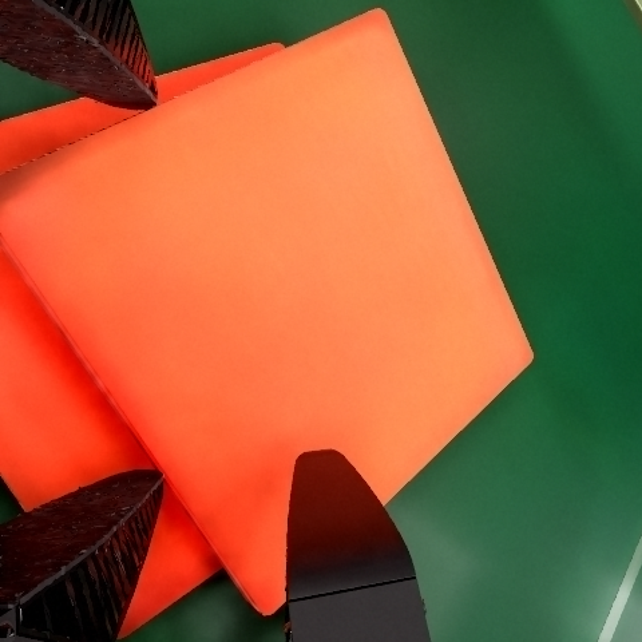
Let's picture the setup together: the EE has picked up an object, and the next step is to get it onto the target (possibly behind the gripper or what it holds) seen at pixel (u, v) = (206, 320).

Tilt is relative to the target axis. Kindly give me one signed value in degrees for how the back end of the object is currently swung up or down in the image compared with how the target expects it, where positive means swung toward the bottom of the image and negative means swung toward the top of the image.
+6.6°
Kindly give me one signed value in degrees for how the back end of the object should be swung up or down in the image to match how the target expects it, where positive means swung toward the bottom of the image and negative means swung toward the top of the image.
-6.6°
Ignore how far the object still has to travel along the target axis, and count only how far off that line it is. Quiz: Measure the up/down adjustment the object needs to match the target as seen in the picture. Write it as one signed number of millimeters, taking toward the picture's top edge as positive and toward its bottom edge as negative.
-1 mm
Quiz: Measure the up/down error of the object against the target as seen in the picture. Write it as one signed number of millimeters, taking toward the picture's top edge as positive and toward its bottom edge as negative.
+1 mm
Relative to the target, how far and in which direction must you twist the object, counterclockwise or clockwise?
Twist it 6.7° clockwise.
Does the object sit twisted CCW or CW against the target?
It sits twisted 6.7° CCW.
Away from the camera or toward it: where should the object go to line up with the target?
Toward it
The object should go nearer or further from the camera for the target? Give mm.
Nearer, 29 mm.
